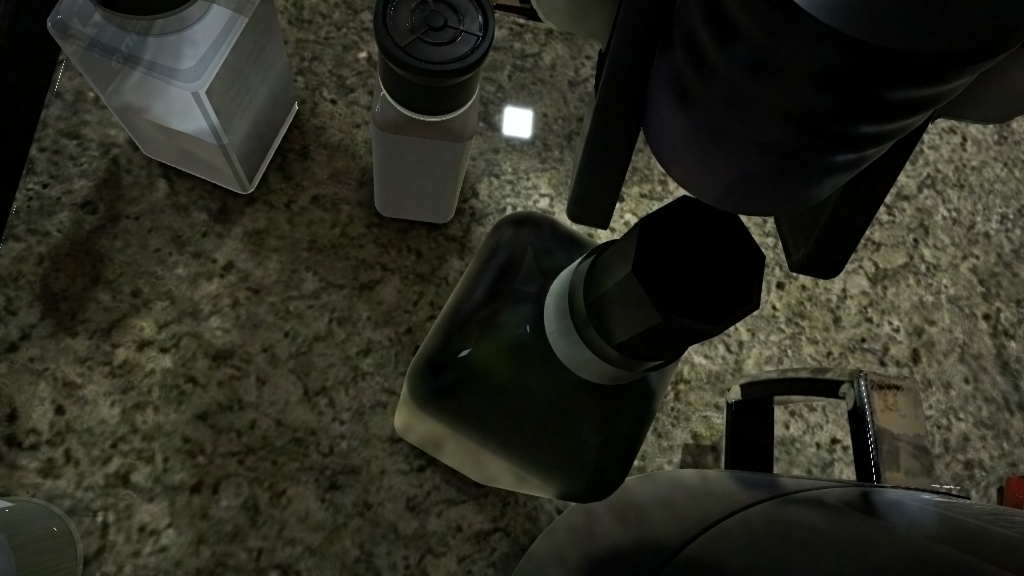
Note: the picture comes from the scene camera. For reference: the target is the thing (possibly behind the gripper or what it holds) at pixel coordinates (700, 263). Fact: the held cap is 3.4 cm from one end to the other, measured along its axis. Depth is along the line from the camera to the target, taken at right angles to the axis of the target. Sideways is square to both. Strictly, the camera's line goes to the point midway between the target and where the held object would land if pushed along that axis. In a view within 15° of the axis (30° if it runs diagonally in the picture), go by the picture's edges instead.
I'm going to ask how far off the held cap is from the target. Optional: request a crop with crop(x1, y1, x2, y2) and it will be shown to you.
crop(470, 0, 990, 520)
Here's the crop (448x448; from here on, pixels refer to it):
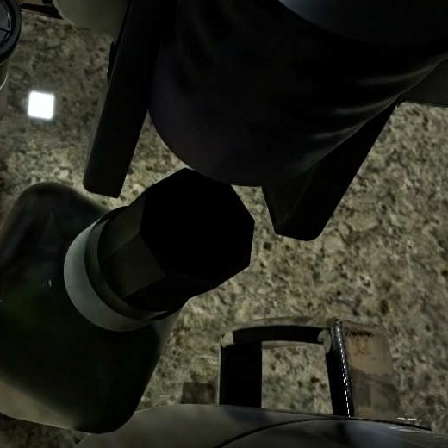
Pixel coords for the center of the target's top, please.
(198, 226)
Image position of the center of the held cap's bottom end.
(241, 97)
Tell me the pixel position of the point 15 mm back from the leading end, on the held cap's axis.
(284, 38)
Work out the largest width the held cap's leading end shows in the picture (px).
195
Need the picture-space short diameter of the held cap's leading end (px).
164
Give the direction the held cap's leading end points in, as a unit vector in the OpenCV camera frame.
[-0.03, 0.27, 0.96]
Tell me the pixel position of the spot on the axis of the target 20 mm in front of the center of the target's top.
(254, 192)
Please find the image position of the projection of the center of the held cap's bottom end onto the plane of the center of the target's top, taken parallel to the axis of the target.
(171, 164)
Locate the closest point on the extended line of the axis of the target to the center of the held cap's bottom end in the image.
(279, 176)
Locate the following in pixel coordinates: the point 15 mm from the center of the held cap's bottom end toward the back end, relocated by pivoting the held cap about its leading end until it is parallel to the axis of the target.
(300, 40)
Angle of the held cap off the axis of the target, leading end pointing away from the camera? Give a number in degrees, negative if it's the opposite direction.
7
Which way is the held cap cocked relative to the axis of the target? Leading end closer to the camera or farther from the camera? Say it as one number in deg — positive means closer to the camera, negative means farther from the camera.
-7
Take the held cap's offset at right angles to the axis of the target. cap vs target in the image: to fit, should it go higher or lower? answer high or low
low
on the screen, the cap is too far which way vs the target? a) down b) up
b
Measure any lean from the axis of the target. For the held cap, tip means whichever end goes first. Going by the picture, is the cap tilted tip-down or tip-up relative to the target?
tip-down
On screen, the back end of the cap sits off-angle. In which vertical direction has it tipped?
Up
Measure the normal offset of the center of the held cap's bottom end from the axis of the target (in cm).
1.42
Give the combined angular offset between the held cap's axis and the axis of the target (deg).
9
